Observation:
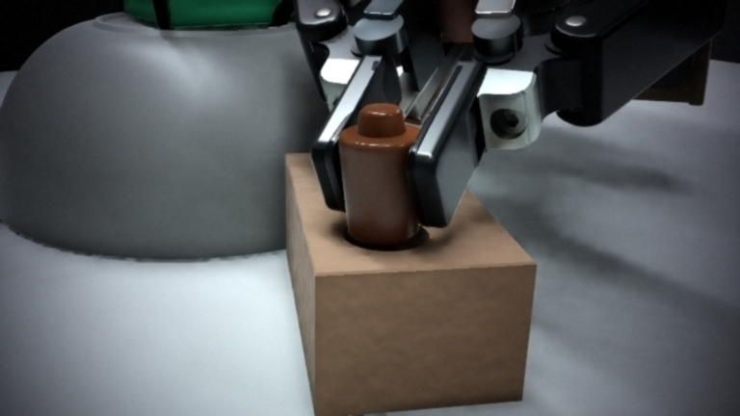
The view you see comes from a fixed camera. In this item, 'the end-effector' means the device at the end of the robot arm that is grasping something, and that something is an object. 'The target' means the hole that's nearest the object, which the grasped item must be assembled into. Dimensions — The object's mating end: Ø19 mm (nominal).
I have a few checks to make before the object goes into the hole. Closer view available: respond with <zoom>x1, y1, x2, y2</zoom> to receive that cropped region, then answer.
<zoom>260, 50, 520, 310</zoom>
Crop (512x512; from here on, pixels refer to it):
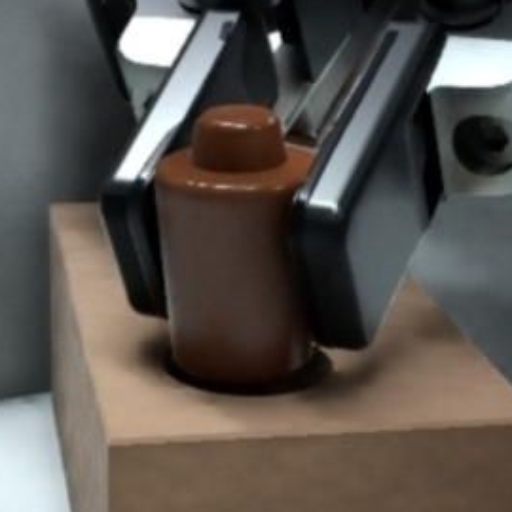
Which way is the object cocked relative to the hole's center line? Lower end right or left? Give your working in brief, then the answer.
Lower end at [242, 354]
20 mm back along its center line: [239, 196]
If it were straight, that would be at [247, 195]
The difference has a component of 8.3 px left
At about 8.59 px/mm, that's 8.3 / 8.59 = 1.0 mm
Its tail end leans asin(1.0 / 20) = 3° that way, so its lower end points right
Final answer: Right
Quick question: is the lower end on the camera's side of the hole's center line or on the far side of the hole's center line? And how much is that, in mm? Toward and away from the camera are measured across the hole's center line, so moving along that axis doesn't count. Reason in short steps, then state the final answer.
Lower end at [242, 354], hole at [247, 362]
Gap along the axis ≈ 1.7 mm
Pushed straight in, it lands at [242, 367]
Its miss has a component of 5.9 px towards the camera
Scale that way ≈ 3.1 px/mm
Offset = 5.9 / 3.1 = 1.9 mm
Final answer: Camera's side, 1.9 mm
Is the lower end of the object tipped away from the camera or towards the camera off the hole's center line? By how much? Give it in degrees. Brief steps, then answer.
If it were straight, the object would be seen about 68° from end-on
It's seen about 66° from end-on
Its tail end leans 68 - 66 = 2° towards the camera, so its lower end points away from the camera
Final answer: Away, 2 deg
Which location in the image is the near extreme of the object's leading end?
[241, 384]
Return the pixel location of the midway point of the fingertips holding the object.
[235, 278]
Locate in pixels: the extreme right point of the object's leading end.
[312, 353]
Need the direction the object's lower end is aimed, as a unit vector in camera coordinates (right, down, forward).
[0.03, 0.93, 0.37]
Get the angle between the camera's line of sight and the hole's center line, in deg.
68 deg
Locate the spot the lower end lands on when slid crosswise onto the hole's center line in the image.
[247, 349]
